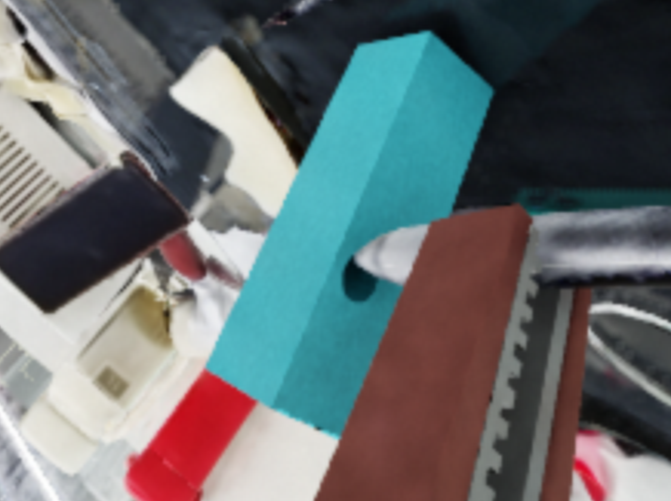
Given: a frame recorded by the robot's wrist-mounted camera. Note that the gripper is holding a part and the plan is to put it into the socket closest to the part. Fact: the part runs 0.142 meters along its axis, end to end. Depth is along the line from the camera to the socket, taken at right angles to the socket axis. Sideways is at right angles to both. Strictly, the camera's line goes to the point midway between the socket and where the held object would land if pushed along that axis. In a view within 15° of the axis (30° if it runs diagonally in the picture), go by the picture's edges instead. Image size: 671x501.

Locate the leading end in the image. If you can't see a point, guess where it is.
(357, 258)
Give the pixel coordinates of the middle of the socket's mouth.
(361, 276)
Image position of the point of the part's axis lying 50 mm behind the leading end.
(550, 249)
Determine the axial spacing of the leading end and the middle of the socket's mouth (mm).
2.7 mm
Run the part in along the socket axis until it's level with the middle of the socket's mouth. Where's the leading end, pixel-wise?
(349, 256)
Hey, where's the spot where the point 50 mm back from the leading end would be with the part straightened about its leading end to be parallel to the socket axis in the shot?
(555, 301)
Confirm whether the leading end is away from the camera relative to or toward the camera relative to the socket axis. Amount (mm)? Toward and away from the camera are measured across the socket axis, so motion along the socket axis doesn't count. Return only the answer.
toward, 4.4 mm
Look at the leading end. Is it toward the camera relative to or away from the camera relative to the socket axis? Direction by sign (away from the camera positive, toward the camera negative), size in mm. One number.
-4.4
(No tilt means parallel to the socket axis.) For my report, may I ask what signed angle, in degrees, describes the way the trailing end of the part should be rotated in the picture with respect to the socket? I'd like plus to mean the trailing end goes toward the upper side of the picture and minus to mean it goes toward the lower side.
-9°
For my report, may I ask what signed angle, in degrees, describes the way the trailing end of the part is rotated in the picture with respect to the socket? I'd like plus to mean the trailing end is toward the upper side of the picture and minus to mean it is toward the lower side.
+9°
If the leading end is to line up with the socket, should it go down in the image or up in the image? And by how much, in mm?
down, 3.4 mm
